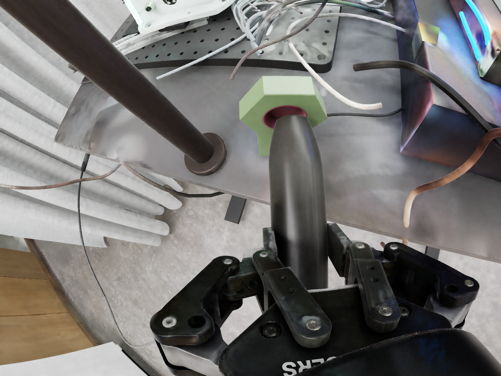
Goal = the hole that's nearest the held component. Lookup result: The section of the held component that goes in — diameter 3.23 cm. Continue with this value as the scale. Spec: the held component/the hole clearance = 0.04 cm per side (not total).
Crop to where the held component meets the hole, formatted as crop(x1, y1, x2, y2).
crop(150, 60, 380, 290)
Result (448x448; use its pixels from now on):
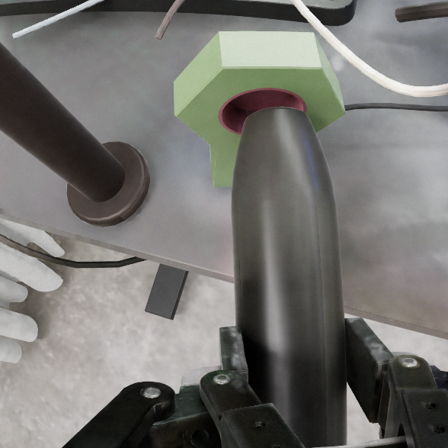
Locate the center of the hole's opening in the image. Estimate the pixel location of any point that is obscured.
[262, 114]
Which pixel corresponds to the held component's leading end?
[276, 118]
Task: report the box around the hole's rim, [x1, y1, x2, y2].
[221, 89, 303, 135]
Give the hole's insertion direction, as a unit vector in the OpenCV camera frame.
[-0.04, -0.96, 0.28]
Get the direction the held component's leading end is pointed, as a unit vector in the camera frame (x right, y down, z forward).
[-0.04, -0.99, 0.12]
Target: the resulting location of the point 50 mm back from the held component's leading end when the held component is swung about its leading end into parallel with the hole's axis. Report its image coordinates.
[291, 243]
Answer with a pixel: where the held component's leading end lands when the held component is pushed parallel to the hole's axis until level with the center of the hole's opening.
[275, 109]
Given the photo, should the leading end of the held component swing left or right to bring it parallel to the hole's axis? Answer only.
left
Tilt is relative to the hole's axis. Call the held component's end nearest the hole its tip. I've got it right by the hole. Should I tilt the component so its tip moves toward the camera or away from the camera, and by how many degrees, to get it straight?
Tip away from the camera, 9°
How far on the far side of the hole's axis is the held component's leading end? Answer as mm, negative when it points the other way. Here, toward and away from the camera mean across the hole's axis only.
-2
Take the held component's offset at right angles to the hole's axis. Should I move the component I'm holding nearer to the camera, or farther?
I should move it farther.
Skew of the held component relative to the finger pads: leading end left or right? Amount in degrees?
0 degrees
